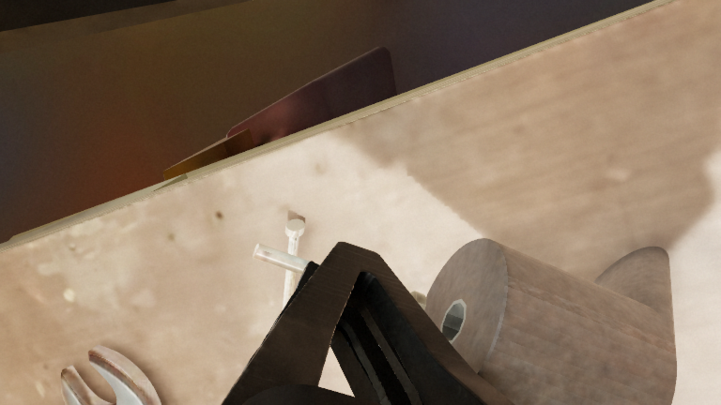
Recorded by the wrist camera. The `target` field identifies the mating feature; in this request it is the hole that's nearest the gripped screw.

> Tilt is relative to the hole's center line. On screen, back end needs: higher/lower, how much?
Higher, 2°

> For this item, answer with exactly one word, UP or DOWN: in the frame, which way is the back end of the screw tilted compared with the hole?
DOWN

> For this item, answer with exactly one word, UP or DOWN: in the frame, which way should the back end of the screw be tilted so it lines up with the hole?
UP

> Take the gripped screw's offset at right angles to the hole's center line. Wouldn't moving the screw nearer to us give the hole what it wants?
No

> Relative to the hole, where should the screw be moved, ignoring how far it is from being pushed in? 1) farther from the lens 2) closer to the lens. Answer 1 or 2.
1

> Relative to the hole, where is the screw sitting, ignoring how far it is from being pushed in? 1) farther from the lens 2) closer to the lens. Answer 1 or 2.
2
